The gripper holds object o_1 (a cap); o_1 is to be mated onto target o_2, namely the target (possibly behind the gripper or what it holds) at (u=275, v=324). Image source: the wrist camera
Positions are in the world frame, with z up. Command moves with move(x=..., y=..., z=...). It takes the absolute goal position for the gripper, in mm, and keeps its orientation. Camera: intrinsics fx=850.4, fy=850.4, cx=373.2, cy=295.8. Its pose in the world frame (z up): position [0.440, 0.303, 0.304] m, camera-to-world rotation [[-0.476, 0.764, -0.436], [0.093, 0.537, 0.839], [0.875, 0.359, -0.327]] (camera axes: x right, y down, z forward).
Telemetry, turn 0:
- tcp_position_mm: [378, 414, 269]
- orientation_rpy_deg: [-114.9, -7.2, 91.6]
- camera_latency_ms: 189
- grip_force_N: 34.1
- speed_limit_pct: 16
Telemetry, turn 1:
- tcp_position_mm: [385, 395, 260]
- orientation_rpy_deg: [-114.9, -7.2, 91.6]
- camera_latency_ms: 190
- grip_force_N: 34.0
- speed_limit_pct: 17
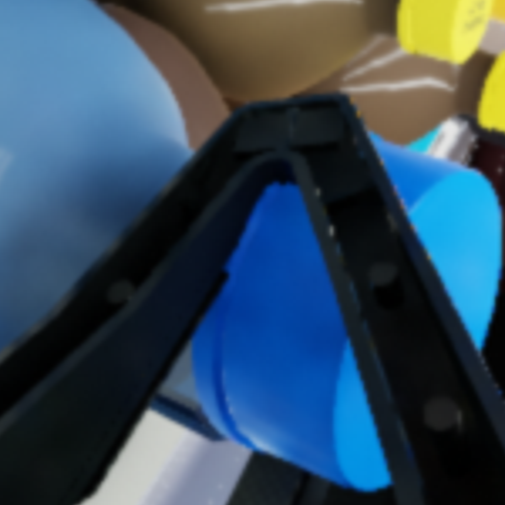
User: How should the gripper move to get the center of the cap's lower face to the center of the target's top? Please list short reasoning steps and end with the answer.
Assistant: Now at [385, 395, 260]
Move by [2, 10, -6]
x: 385 + 2 = 387
y: 395 + 10 = 405
z: 260 - 6 = 254
Answer: move(x=387, y=405, z=254)
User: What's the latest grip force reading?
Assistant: 34.0 N
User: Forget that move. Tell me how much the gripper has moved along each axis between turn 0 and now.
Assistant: [7, -19, -9]
